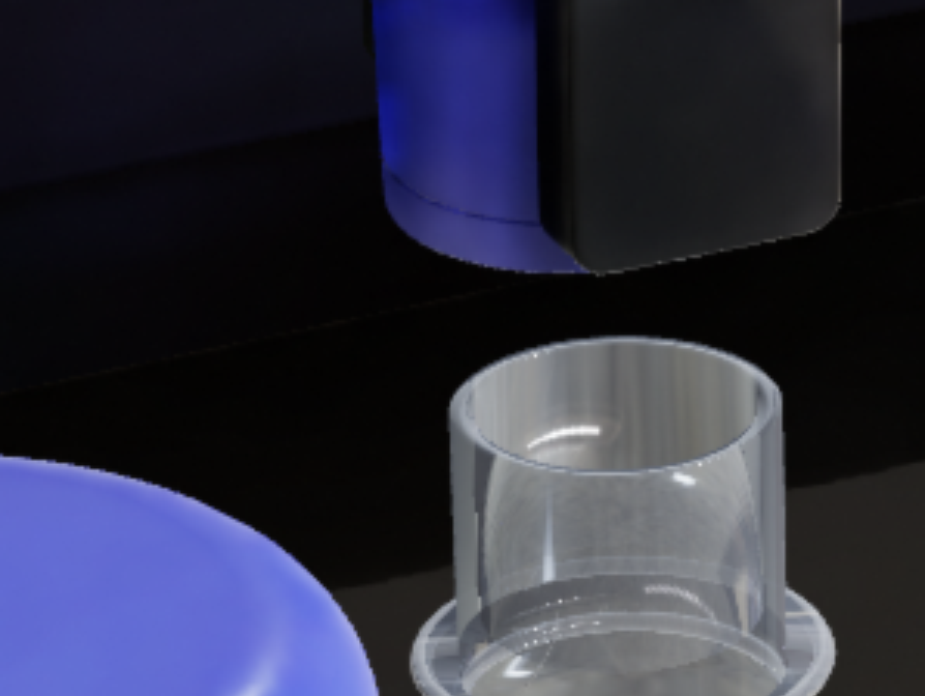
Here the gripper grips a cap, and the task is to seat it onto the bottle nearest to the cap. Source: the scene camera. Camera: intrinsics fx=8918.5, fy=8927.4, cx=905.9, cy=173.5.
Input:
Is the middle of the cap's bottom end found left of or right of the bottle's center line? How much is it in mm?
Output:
Left, 1.5 mm

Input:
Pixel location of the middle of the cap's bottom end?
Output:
x=588, y=184

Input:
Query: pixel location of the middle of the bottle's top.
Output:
x=615, y=407

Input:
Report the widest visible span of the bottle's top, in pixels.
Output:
334 px

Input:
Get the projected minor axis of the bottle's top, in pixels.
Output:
144 px

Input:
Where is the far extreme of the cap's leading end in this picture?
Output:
x=586, y=97

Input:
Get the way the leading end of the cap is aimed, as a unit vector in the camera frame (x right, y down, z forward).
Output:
[0.05, 0.90, 0.43]

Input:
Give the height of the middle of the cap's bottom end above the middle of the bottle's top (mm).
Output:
18.9 mm

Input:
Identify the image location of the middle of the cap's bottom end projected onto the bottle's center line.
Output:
x=608, y=178

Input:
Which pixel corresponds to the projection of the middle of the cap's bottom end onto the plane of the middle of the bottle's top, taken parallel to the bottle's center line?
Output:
x=595, y=413

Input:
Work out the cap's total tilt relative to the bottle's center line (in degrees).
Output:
2.6 deg
